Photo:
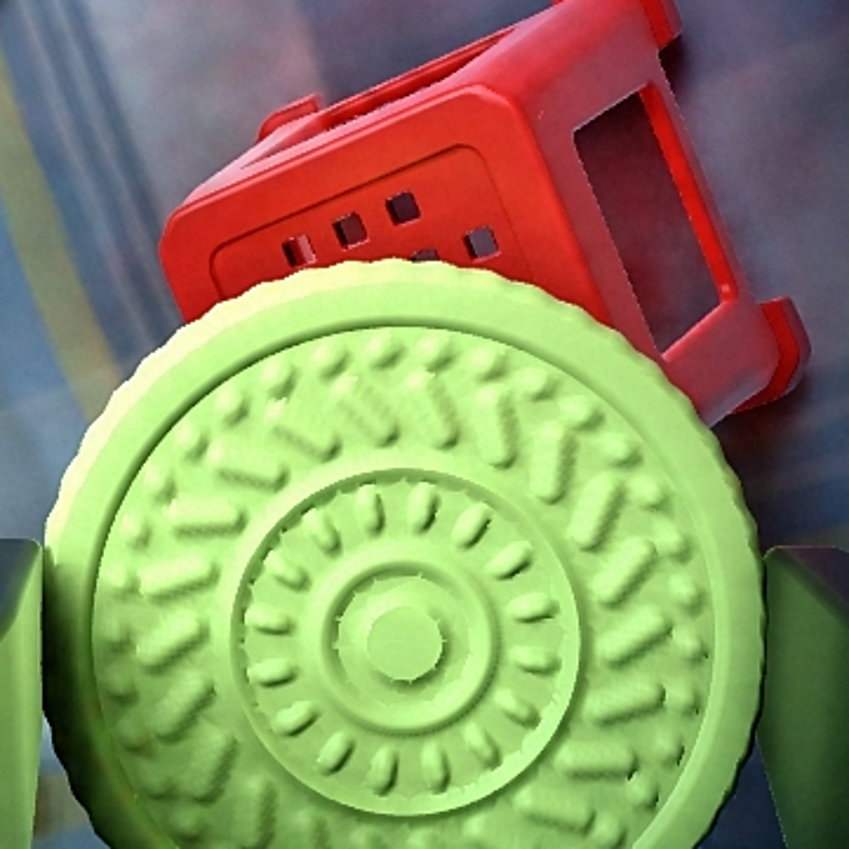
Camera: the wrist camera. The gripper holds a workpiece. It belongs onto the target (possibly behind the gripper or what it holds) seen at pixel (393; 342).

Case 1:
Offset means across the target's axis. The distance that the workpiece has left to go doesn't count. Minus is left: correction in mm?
-3.5 mm

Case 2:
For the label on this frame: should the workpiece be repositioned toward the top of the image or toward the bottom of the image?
Top

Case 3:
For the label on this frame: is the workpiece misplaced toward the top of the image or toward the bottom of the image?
Bottom

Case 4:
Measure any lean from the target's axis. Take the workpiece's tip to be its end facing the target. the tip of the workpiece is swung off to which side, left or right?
left

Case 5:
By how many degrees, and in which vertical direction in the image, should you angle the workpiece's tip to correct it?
8° up

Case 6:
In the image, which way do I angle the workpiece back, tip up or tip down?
Tip up
